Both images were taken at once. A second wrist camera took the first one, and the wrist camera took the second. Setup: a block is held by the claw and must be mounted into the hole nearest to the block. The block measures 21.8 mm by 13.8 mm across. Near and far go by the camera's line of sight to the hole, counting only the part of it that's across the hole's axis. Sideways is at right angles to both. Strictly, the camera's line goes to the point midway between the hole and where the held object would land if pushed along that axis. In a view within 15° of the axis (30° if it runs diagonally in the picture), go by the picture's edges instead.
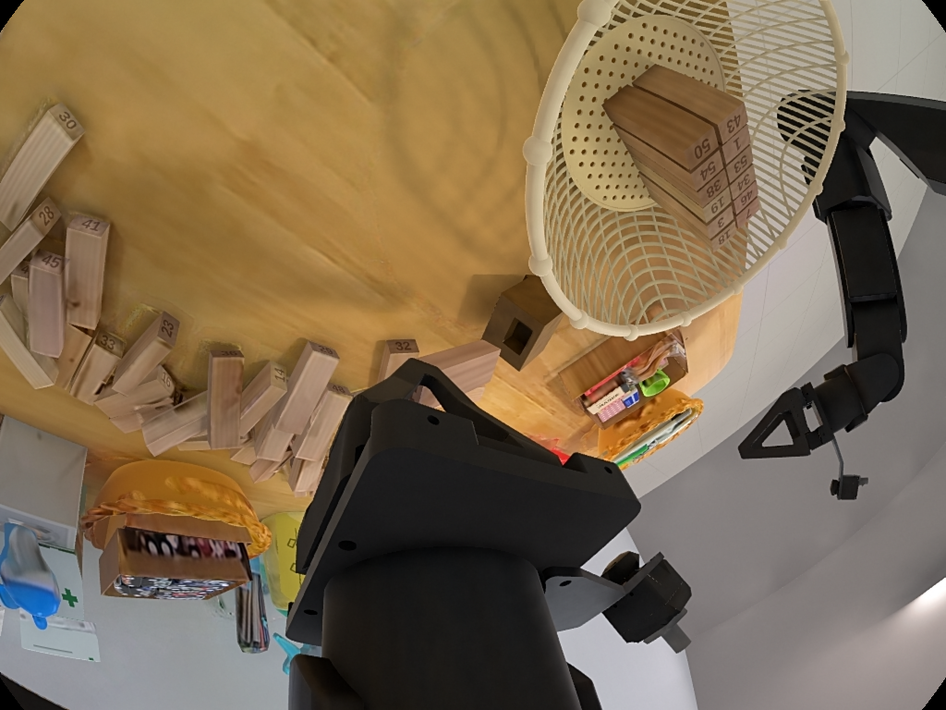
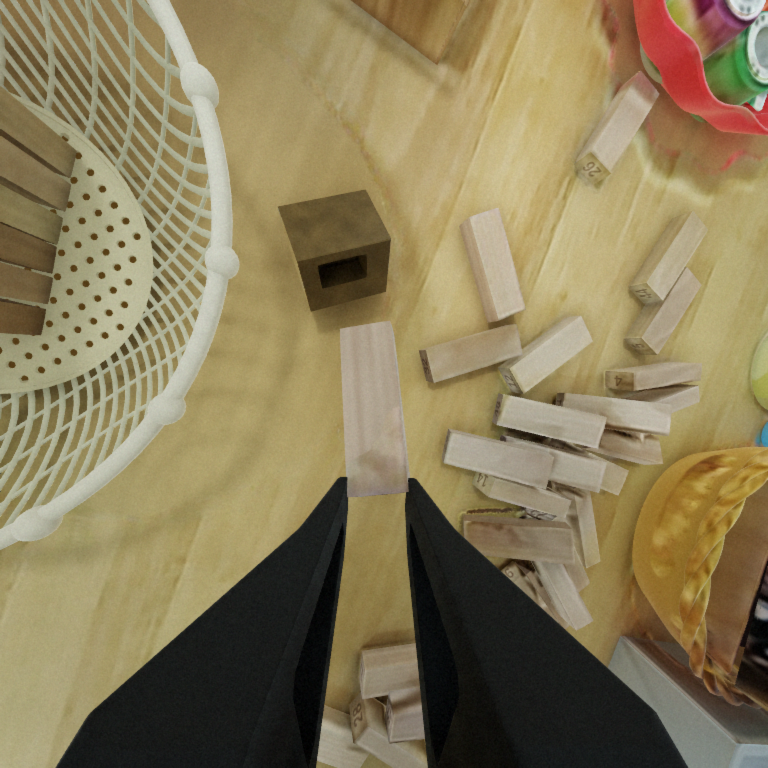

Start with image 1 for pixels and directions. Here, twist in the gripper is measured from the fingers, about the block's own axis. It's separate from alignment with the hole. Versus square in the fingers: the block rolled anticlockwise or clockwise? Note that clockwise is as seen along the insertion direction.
Anticlockwise
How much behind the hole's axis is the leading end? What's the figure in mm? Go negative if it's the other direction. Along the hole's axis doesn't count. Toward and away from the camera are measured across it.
-0.5
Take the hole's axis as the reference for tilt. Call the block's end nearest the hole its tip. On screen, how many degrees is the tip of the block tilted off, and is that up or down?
9°, down
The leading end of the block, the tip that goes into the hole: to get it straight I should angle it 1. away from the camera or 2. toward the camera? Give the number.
2
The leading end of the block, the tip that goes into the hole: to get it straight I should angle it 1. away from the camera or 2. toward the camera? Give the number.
2
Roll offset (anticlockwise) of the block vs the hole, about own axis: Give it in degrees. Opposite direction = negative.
13
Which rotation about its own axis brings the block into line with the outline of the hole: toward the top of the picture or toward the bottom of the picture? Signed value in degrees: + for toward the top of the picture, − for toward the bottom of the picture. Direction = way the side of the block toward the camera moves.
-13
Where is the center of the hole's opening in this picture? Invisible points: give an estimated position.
(517, 336)
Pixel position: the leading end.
(486, 360)
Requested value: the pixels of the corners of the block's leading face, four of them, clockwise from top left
(482, 339), (501, 349), (490, 381), (472, 371)
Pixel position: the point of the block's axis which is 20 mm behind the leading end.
(467, 367)
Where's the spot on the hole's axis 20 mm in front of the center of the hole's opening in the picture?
(500, 349)
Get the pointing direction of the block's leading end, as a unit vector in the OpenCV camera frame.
[0.55, -0.18, 0.82]
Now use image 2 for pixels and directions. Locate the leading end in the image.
(368, 331)
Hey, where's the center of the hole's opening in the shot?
(343, 271)
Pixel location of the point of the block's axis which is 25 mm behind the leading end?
(372, 386)
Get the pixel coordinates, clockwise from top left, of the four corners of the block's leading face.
(339, 328), (390, 319), (394, 335), (348, 342)
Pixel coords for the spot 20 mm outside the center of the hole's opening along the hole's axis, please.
(357, 304)
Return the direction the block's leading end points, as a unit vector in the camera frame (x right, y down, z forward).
[-0.09, -0.94, 0.32]
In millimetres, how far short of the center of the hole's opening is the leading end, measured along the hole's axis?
35.4 mm
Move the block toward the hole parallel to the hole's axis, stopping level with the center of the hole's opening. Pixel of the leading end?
(342, 271)
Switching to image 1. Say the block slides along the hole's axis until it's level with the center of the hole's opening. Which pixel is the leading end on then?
(517, 336)
